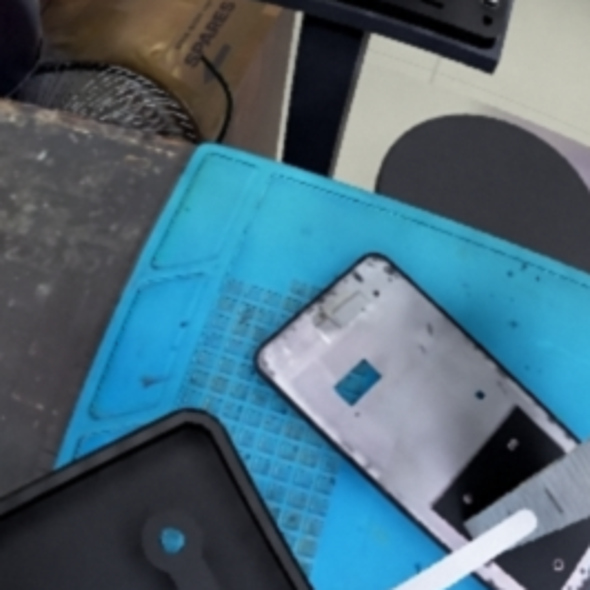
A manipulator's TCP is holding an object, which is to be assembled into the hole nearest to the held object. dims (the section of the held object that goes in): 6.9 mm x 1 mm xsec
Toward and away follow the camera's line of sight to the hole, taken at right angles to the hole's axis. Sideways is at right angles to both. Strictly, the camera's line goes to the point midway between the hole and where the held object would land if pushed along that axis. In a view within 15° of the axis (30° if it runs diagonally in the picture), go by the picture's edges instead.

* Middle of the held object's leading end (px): (534, 515)
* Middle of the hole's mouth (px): (553, 500)
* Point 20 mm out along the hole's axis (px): (496, 541)
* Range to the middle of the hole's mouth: 16.8 cm
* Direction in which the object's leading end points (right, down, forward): [0.83, -0.44, 0.34]
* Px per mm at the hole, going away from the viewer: 1.7
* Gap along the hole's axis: 5.6 mm
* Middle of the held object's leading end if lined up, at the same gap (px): (538, 511)
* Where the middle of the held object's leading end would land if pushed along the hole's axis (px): (549, 504)
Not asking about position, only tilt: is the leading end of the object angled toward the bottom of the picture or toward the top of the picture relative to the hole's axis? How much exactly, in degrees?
2 deg down
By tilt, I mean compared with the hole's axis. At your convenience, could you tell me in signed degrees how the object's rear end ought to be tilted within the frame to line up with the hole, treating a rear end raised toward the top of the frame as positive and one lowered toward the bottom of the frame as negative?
-2°
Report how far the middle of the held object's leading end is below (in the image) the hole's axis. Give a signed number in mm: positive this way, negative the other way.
0.2
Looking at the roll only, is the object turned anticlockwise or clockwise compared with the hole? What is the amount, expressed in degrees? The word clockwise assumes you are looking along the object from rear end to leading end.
Can't tell exactly from this view: probably between 32 deg clockwise and 9 deg anticlockwise. A closer look or another angle would help.
